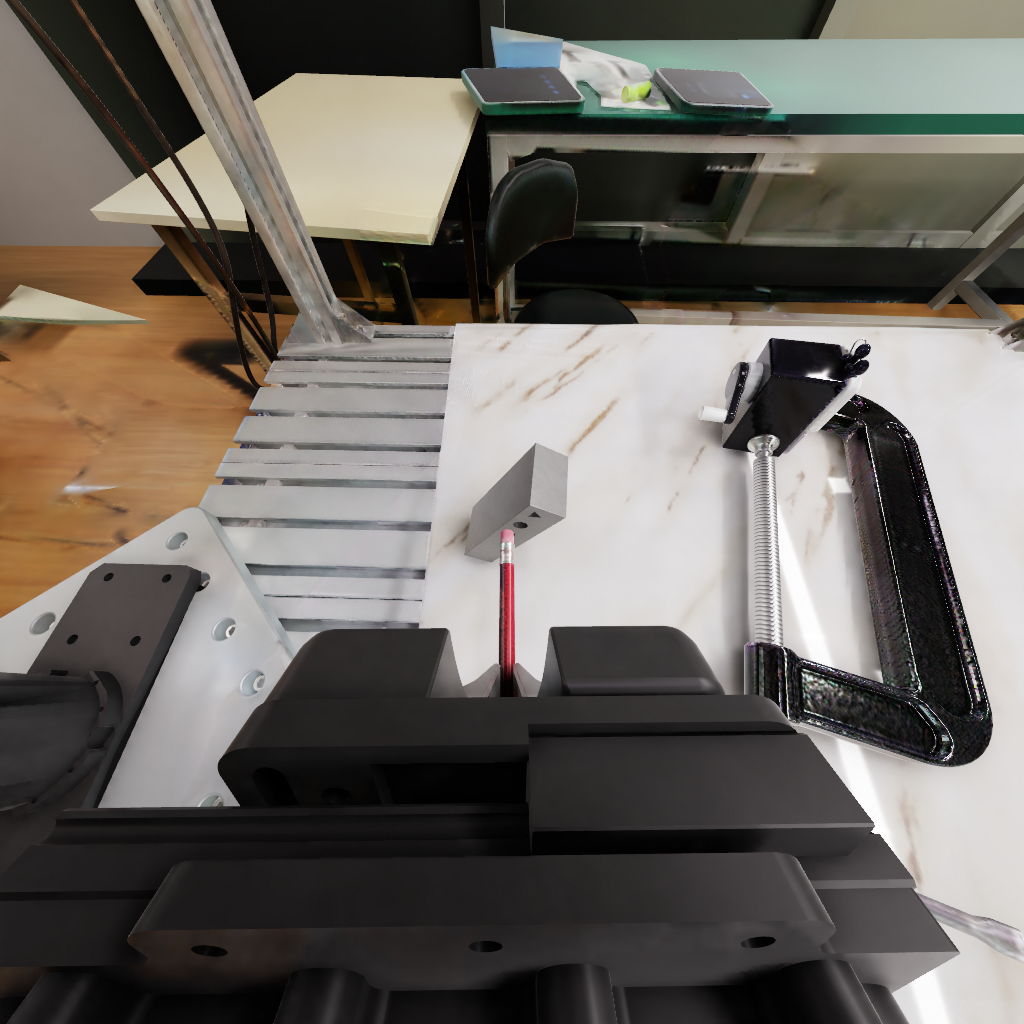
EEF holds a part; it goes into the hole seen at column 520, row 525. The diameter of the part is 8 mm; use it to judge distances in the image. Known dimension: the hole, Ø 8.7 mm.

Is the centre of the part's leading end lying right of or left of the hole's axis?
Left

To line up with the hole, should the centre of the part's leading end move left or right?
Right

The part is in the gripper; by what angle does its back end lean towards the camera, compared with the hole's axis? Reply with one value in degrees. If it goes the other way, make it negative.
3

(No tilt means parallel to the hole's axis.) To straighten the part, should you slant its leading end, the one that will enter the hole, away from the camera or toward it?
toward

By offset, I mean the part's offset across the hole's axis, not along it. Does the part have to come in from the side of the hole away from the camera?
No

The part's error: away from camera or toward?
Toward the camera.

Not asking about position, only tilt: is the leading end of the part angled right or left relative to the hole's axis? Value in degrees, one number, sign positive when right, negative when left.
-6

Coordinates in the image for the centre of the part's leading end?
x=507, y=531

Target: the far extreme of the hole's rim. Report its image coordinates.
x=519, y=528

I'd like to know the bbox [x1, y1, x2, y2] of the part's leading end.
[500, 528, 513, 534]

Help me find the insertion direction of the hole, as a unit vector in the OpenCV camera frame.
[0.11, -0.88, 0.46]

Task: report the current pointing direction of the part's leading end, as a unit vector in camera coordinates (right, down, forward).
[-0.01, -0.86, 0.50]

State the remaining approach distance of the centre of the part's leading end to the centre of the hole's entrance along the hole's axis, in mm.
10.8 mm

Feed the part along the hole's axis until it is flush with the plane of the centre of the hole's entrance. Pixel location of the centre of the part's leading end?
x=509, y=514

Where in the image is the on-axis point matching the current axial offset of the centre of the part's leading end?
x=518, y=542

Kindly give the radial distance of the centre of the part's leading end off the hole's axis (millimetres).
14.4 mm
